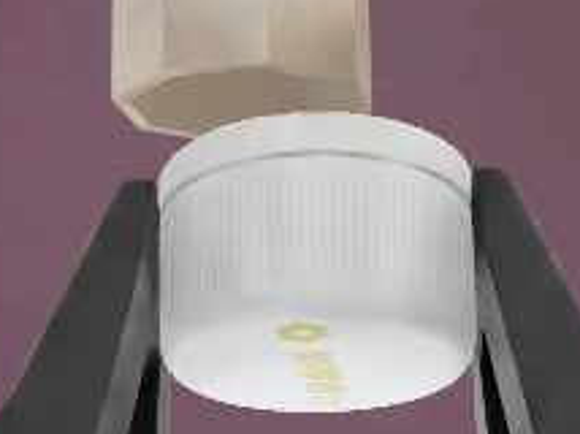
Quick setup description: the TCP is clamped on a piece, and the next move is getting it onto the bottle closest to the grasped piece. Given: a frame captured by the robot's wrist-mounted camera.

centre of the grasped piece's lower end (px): [315, 185]
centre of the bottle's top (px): [244, 106]
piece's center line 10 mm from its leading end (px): [317, 278]
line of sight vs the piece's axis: 64.2 degrees
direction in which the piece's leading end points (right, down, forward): [-0.01, -0.92, 0.40]
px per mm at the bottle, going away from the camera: 3.1
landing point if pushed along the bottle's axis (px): [314, 115]
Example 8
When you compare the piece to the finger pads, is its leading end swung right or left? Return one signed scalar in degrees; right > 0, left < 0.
+0.7
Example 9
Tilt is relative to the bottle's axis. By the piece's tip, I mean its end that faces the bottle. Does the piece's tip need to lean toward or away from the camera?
It needs to lean toward the camera.
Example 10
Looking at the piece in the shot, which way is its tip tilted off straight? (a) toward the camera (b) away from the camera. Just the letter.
b
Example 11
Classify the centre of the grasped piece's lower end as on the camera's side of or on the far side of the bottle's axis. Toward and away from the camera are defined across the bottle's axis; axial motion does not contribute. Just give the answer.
far side
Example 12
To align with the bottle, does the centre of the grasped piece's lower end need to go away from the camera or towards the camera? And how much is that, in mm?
towards, 3 mm
